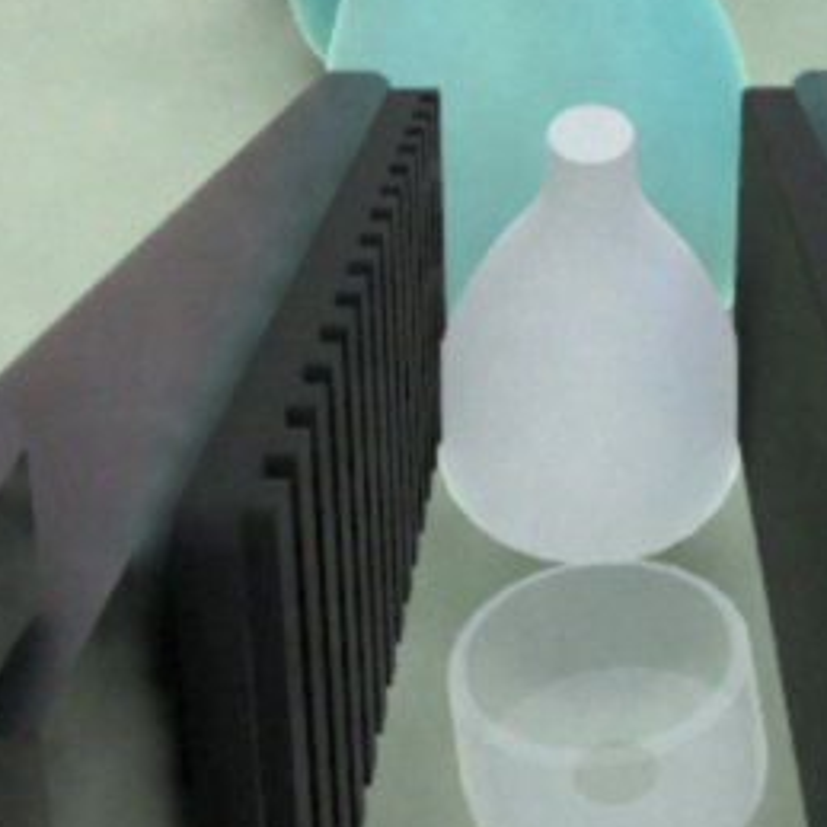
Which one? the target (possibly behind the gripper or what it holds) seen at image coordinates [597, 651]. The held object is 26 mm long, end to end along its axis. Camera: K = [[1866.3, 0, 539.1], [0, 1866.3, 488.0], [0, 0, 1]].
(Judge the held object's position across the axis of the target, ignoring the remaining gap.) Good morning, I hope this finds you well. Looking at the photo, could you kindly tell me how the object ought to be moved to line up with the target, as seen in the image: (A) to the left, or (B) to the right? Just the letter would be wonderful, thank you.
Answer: A
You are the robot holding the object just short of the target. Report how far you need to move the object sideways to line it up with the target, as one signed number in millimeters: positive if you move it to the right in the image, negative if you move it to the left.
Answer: -1.4 mm
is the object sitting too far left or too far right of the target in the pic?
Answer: too far right
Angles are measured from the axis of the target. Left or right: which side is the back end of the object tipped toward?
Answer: Right
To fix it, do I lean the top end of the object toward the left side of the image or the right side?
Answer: Left side
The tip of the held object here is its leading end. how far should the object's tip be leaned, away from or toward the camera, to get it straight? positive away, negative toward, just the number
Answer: -15°
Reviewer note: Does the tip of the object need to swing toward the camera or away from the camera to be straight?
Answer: The tip needs to swing 15° toward the camera.
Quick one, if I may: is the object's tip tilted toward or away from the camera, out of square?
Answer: Away
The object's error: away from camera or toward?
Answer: Away from the camera.
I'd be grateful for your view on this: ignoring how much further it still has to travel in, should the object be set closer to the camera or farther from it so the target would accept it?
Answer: closer
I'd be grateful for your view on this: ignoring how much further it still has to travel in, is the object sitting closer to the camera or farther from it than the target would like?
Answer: farther
